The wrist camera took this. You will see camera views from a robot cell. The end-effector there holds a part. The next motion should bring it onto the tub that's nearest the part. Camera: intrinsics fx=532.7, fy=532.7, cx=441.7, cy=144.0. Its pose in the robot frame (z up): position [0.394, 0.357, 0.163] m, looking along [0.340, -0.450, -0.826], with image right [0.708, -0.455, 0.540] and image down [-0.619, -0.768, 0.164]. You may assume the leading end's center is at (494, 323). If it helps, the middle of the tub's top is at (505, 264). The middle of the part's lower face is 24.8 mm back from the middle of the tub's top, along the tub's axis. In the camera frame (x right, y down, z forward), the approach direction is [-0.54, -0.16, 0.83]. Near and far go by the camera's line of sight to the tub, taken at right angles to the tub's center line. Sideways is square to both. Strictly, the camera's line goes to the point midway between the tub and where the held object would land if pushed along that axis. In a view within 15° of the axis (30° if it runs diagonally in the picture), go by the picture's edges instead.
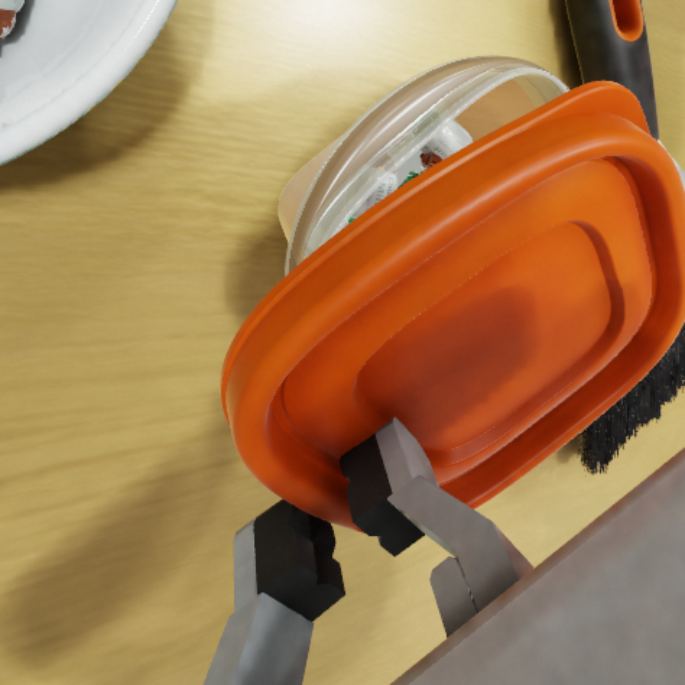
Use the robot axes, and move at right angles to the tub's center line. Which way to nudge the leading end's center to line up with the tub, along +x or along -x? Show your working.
Move down in the image ≈ -15.4 mm, along [-0.94, -0.33, 0.00]
Move farther from the camera ≈ 18.5 mm, along [0.33, -0.94, 0.00]
x: -15.4 × -0.94 + 18.5 × 0.33 = 20.6 mm
=> +x
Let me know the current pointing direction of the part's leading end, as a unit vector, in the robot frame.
[0.24, 0.22, -0.94]
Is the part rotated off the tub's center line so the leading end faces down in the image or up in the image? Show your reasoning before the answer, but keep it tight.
Leading end at (494, 323)
10 mm back along its center line: (515, 353)
If it were straight, that would be at (520, 341)
The difference has a component of 13.2 px down in the image
At about 4.33 px/mm, that's 13.2 / 4.33 = 3.0 mm
Its tail end leans asin(3.0 / 10) = 17° that way, so its leading end points up in the image
=> up
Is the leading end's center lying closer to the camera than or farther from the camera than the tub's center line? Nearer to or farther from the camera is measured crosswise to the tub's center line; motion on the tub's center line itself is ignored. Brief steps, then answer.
Leading end at (494, 323), tub at (505, 264)
Gap along the axis ≈ 24.8 mm
Pushed straight on, it lands at (441, 285)
Its miss has a component of 45.2 px closer to the camera
Scale that way ≈ 2.45 px/mm
Offset = 45.2 / 2.45 = 18.4 mm
=> closer
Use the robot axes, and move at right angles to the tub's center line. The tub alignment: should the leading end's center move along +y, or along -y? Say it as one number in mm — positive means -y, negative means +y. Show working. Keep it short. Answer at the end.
Move down in the image ≈ -15.4 mm, along [-0.94, -0.33, 0.00]
Move farther from the camera ≈ 18.5 mm, along [0.33, -0.94, 0.00]
y: -15.4 × -0.33 + 18.5 × -0.94 = -12.3 mm
=> 12.3
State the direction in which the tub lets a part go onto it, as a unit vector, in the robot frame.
[0.00, 0.00, -1.00]
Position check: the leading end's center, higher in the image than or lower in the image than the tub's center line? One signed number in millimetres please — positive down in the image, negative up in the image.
15.4
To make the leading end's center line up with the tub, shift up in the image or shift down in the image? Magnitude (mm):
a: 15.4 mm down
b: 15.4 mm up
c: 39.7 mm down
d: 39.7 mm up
b
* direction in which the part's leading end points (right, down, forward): [-0.44, -0.48, 0.76]
